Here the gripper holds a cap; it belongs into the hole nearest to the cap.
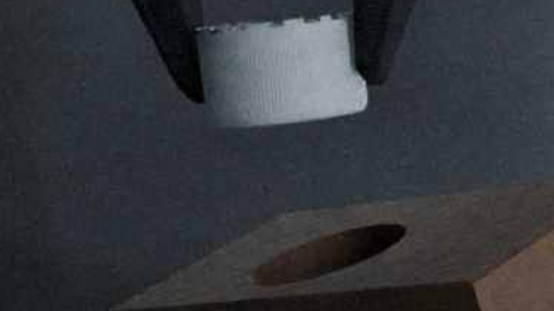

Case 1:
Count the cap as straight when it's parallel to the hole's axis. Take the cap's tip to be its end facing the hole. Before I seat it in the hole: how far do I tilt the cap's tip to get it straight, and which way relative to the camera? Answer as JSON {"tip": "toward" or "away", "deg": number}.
{"tip": "away", "deg": 5}

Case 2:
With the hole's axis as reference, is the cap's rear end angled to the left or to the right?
Right

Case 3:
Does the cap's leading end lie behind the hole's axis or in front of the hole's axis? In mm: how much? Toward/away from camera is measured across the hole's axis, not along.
1.7 mm in front

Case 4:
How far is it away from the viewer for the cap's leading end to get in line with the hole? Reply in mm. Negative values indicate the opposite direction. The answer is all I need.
1.7

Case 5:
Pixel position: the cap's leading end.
(288, 118)

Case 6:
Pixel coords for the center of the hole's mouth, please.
(327, 254)

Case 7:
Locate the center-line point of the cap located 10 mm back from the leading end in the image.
(282, 64)

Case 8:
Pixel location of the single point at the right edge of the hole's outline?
(406, 228)

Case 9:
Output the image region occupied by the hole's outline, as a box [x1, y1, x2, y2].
[249, 223, 406, 285]

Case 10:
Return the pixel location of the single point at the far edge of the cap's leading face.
(285, 113)

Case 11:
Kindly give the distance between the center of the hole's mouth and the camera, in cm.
38.1 cm

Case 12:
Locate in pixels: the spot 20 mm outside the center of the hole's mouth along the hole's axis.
(295, 154)

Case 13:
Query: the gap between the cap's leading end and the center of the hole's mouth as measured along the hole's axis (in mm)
27.2

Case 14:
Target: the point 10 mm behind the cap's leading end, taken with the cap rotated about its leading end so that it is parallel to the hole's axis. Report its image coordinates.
(271, 67)

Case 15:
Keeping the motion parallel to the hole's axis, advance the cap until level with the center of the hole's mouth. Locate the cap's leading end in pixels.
(332, 254)
